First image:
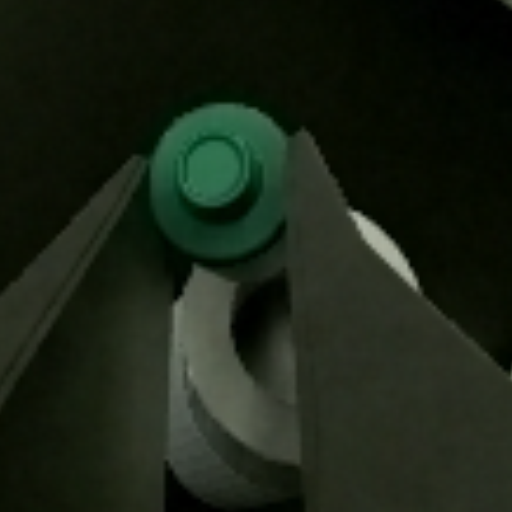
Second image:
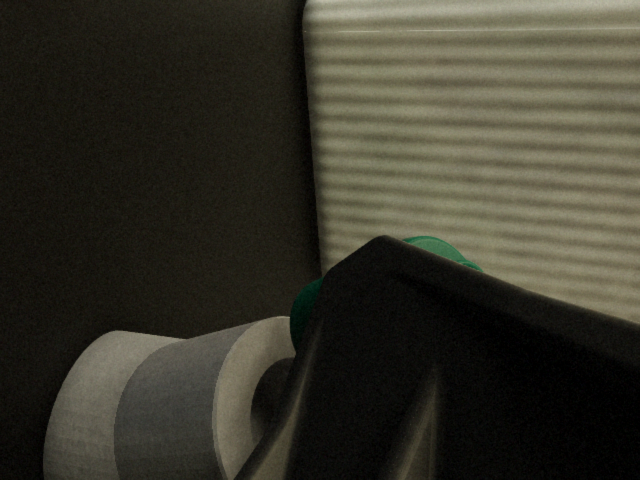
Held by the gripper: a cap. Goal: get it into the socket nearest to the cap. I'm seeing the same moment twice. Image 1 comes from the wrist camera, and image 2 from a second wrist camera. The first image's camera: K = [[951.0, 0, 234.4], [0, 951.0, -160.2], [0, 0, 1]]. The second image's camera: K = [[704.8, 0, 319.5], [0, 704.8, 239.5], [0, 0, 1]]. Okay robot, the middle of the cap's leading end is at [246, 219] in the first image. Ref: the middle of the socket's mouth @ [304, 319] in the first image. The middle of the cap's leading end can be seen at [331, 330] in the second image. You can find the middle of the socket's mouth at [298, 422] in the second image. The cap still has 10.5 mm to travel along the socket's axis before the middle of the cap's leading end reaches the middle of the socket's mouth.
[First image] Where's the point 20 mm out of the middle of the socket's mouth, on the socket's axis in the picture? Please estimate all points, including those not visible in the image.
[316, 278]
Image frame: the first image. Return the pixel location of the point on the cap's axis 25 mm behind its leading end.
[216, 174]
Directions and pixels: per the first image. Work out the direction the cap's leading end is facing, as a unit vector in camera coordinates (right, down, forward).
[0.16, 0.55, 0.82]
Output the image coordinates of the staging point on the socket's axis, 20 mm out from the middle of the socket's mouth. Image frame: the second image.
[395, 410]
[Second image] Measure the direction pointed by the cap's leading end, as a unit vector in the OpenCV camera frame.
[-0.59, 0.28, 0.76]
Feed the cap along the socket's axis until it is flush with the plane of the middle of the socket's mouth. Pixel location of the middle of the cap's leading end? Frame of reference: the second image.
[285, 341]
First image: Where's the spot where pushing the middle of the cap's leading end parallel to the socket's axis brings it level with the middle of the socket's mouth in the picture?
[244, 243]
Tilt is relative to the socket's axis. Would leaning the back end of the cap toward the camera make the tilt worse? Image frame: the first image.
Yes
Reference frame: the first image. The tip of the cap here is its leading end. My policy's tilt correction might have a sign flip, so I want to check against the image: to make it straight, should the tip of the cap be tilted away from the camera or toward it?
The tip should be tilted toward the camera.
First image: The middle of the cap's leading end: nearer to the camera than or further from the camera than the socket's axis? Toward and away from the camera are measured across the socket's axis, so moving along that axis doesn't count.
Further
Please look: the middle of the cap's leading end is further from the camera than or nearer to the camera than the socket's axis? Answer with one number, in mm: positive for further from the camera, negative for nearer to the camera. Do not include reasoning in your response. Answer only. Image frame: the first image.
8.5
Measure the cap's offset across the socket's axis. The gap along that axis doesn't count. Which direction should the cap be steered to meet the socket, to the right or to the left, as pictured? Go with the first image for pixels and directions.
It should be steered to the right.
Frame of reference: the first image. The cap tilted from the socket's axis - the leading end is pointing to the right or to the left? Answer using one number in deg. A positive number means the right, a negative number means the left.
9
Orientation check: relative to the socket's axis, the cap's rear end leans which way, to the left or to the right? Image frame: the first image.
Left
